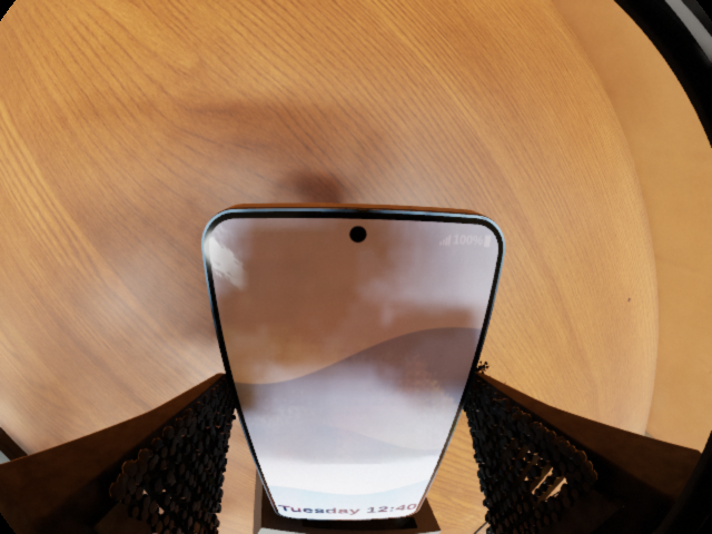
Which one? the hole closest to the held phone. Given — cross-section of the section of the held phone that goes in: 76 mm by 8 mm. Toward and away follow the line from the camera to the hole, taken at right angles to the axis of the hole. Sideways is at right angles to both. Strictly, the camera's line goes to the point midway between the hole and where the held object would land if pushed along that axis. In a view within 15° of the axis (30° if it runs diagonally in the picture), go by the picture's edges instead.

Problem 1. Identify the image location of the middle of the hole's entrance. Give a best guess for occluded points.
[363, 523]
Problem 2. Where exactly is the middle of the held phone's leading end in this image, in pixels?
[346, 514]
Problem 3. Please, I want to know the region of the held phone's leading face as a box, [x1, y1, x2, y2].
[285, 505, 408, 518]
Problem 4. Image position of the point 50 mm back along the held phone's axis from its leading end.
[348, 473]
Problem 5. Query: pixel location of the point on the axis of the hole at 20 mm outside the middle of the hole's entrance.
[379, 509]
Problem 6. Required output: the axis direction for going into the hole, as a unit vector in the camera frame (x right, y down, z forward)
[-0.41, 0.89, 0.17]
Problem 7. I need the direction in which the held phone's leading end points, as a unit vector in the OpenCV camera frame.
[-0.04, 0.94, 0.35]
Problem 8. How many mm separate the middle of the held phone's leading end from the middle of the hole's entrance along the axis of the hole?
15.1 mm
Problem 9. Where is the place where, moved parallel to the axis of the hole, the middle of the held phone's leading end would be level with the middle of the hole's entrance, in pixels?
[336, 525]
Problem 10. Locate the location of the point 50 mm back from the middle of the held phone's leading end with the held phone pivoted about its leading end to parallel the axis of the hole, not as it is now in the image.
[390, 465]
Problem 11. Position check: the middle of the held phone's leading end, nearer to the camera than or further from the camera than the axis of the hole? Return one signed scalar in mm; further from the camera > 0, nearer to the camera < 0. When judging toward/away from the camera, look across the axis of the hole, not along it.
-14.4
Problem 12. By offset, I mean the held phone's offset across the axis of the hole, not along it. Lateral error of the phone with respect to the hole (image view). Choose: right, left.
Left
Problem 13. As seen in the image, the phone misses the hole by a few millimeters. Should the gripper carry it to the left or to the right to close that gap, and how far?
To the right, 11.2 mm
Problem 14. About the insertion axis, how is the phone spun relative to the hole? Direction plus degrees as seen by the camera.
CW 7°
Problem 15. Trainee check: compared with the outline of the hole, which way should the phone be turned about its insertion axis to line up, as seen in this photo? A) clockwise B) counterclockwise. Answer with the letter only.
B
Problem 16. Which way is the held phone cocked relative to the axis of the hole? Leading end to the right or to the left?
Right
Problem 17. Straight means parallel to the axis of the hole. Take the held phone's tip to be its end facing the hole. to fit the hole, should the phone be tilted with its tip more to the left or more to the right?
left
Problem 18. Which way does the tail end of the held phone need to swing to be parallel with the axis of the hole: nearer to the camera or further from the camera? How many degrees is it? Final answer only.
Further, 21 degrees
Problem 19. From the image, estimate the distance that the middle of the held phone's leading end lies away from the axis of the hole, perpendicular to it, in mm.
18.3 mm
